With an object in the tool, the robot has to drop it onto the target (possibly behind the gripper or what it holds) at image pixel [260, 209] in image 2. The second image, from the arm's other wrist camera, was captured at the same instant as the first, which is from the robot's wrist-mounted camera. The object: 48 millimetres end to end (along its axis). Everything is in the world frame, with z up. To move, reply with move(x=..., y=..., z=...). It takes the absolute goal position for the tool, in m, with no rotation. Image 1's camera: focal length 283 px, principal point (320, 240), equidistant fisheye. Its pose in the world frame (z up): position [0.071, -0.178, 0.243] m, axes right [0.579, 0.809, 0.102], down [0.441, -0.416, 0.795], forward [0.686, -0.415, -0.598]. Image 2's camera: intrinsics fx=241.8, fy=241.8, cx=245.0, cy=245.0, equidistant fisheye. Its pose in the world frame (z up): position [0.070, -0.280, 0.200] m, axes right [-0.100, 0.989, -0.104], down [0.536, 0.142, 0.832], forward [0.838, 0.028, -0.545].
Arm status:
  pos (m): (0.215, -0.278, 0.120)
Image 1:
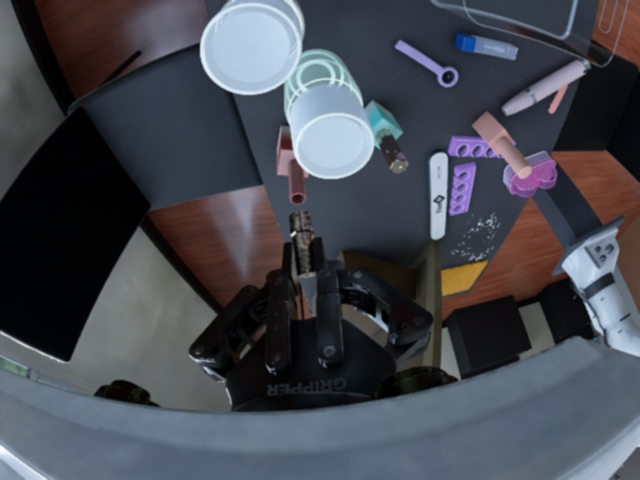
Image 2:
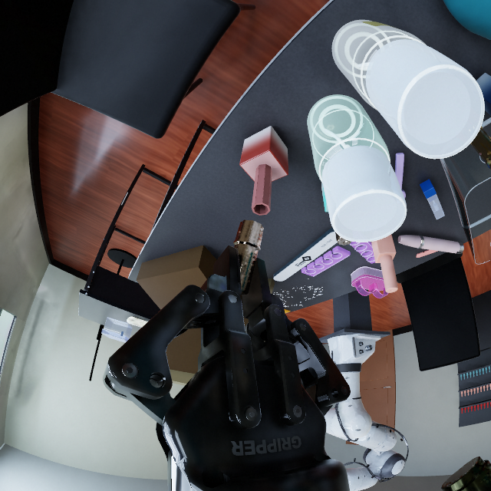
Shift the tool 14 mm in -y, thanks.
move(x=0.215, y=-0.292, z=0.120)

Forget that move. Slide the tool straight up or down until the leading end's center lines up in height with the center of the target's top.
move(x=0.215, y=-0.278, z=0.110)
